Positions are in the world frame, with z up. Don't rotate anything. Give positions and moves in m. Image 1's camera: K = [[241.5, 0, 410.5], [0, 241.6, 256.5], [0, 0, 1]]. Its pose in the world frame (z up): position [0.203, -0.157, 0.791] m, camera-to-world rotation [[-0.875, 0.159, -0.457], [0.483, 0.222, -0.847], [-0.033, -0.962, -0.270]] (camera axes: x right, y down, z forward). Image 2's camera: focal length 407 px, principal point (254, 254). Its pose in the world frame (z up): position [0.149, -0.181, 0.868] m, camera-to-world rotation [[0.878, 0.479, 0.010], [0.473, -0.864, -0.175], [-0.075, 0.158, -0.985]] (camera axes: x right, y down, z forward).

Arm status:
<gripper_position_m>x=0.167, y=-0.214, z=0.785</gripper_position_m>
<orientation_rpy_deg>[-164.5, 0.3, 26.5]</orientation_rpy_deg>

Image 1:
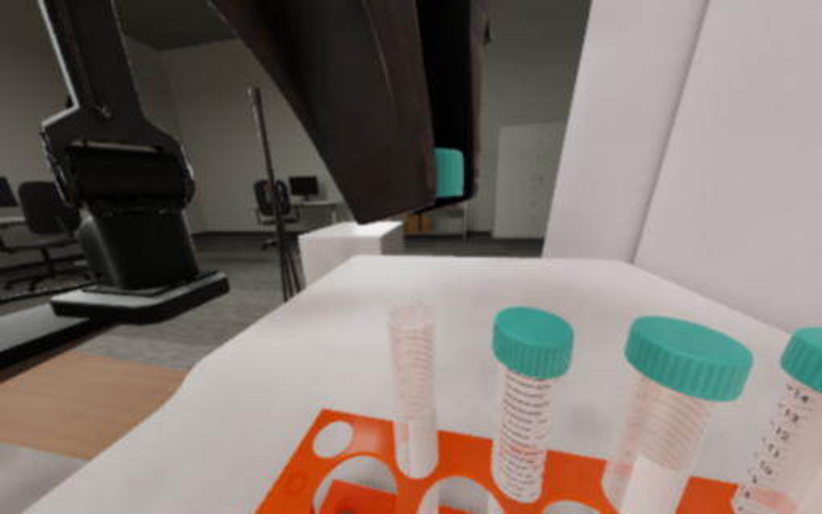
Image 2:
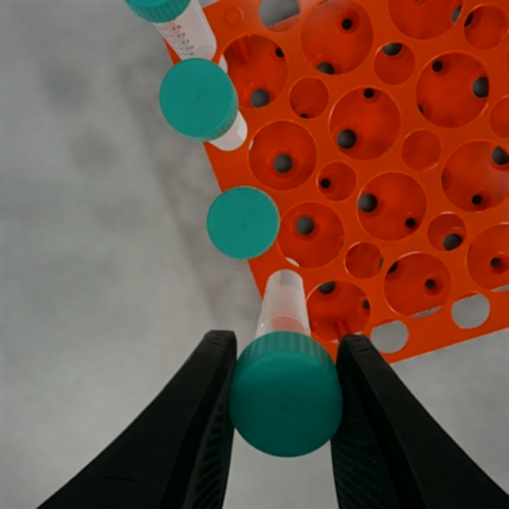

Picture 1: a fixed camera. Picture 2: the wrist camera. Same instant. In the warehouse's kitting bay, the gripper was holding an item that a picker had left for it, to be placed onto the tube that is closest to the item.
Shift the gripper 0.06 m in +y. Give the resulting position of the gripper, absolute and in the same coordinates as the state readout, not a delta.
x=0.167, y=-0.154, z=0.785
